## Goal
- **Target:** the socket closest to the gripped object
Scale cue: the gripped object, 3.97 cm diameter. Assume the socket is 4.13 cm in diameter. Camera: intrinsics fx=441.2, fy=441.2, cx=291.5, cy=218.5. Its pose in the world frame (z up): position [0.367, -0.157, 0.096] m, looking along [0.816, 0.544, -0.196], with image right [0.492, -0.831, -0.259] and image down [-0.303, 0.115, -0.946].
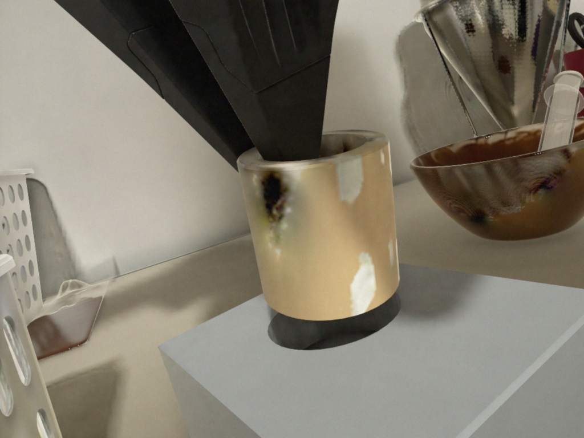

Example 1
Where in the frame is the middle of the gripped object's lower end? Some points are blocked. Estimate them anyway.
(330, 280)

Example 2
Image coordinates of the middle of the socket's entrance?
(333, 313)

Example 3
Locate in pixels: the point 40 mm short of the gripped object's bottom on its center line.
(311, 147)

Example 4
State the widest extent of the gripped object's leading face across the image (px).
136 px

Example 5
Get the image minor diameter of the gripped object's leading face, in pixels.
68 px

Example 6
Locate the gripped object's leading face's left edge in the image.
(263, 291)

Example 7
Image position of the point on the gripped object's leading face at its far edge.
(323, 252)

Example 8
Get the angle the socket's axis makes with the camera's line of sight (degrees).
66°

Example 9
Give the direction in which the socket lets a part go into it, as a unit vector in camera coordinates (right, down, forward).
[0.26, 0.95, 0.20]

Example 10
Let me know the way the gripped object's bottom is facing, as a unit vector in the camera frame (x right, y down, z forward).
[0.15, 0.92, 0.35]

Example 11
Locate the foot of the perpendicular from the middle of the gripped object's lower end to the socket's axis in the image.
(324, 279)

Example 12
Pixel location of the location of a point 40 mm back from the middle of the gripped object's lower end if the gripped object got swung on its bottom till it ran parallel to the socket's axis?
(295, 147)

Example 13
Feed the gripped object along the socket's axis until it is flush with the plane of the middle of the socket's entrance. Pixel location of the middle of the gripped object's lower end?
(339, 315)

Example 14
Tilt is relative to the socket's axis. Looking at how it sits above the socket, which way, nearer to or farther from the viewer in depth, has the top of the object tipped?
Toward the viewer

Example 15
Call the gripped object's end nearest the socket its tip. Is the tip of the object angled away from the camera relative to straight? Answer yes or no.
yes

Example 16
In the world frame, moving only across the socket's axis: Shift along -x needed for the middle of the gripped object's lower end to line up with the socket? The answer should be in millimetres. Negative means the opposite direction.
-1

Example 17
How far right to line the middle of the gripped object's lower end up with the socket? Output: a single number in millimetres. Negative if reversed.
-2

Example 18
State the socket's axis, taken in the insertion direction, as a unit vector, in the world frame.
[0.00, 0.00, -1.00]

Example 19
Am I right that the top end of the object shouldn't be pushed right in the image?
Yes

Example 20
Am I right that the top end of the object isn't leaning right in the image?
No

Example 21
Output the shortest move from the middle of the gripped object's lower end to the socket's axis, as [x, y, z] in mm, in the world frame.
[1.3, 2.6, 0.0]

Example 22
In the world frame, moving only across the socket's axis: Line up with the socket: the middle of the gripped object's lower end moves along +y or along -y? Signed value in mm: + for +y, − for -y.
3

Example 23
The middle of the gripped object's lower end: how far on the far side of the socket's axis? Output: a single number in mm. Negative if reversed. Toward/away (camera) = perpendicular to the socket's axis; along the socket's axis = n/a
-2

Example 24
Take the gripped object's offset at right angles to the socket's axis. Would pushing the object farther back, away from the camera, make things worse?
No
